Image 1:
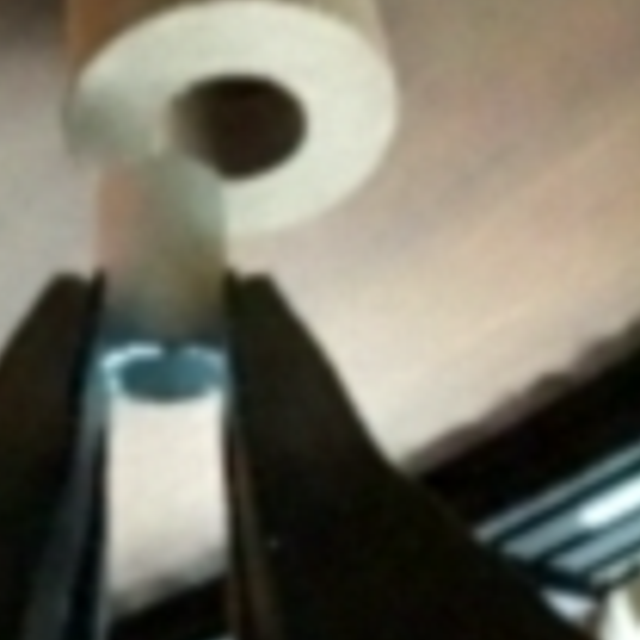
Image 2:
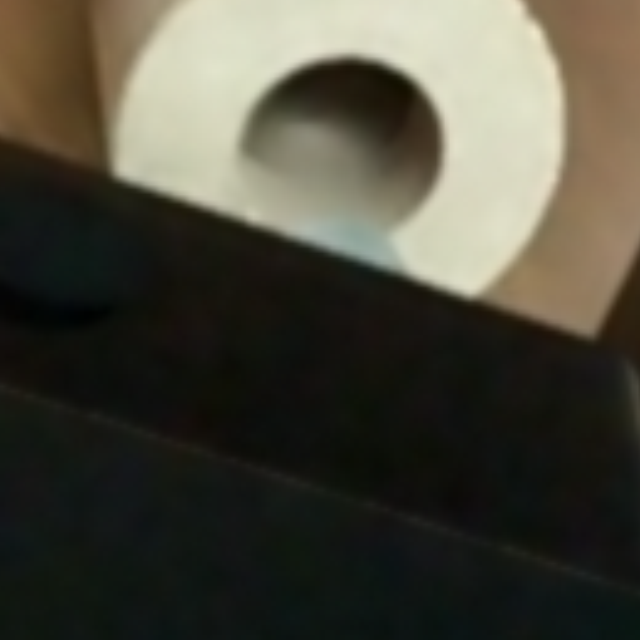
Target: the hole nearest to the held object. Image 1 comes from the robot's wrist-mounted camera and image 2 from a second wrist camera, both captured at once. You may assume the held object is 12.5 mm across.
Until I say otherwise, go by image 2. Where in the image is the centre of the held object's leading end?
(323, 289)
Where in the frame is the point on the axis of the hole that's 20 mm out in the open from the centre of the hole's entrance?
(387, 282)
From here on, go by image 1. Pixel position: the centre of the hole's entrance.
(231, 130)
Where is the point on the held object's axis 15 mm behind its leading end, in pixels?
(163, 323)
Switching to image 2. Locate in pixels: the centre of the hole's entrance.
(341, 154)
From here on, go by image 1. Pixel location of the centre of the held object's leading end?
(159, 188)
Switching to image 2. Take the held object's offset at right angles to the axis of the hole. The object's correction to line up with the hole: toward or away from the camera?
Toward
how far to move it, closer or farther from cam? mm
closer, 6 mm
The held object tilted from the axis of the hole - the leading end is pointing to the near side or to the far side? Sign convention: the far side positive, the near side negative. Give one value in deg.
-4
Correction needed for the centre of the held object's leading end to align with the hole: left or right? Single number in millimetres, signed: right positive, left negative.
4
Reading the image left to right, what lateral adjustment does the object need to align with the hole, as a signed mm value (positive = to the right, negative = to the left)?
+4 mm
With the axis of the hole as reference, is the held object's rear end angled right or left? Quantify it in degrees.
5 deg right
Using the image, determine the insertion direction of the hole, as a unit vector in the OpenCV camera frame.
[-0.13, -0.51, 0.85]
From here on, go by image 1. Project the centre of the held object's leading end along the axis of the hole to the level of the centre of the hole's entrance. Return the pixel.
(157, 132)
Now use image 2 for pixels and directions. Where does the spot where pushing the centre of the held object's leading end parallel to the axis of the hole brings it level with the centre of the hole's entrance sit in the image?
(308, 241)
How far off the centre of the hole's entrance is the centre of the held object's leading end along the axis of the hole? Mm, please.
8 mm
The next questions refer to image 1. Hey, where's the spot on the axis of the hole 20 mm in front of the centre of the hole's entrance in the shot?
(247, 287)
